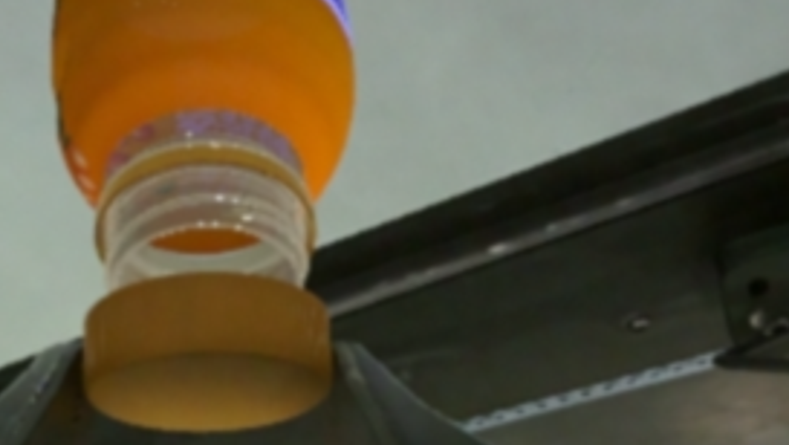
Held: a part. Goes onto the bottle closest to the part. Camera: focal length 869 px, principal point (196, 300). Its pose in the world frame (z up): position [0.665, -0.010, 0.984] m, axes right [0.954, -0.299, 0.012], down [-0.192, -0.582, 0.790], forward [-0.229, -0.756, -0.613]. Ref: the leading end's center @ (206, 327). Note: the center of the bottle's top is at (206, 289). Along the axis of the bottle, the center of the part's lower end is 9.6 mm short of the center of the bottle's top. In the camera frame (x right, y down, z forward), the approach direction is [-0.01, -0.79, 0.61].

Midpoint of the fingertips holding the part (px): (207, 336)
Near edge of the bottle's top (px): (205, 222)
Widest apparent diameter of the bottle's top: 195 px
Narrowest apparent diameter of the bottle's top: 121 px
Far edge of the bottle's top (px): (208, 345)
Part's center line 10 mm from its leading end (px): (207, 385)
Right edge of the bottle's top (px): (304, 287)
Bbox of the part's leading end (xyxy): [83, 271, 328, 370]
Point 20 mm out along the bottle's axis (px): (209, 388)
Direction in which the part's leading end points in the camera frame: [-0.02, -0.90, 0.43]
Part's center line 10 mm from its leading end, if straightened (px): (207, 379)
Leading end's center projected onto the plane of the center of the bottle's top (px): (205, 281)
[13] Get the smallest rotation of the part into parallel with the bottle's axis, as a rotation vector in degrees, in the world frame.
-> [-12, 3, 0]
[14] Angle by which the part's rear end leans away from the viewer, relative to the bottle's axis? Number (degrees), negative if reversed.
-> 12.3
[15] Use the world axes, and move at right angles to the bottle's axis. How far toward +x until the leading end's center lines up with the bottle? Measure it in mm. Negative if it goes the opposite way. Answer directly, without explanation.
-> -0.4
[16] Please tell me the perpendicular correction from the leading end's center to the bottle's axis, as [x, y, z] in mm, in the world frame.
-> [-0.4, -2.2, 0.0]
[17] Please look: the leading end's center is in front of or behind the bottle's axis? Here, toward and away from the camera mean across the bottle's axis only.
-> In front
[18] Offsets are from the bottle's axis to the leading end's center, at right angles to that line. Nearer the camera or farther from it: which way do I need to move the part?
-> Farther from it.
